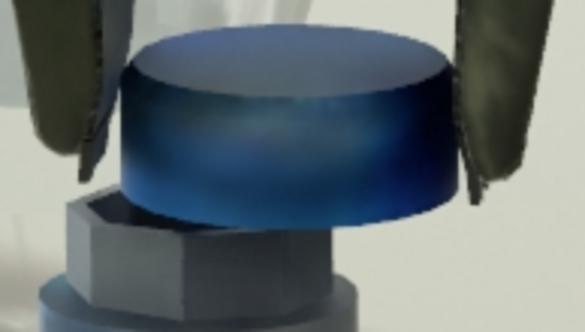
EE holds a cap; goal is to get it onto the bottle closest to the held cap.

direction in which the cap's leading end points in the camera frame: [-0.01, 0.98, 0.19]
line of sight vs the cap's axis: 75.3 degrees
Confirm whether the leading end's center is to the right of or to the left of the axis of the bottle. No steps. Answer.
right
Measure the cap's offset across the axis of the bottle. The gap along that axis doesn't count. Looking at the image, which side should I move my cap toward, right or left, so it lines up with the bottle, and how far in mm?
Left, 7.0 mm
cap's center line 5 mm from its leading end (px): (289, 121)
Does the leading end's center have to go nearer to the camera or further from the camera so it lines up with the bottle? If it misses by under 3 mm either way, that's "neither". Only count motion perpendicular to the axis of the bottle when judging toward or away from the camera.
further
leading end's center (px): (289, 185)
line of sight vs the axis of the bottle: 76.5 degrees
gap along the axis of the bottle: 3.1 mm
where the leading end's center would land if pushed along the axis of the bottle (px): (289, 224)
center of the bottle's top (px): (198, 204)
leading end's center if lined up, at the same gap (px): (198, 165)
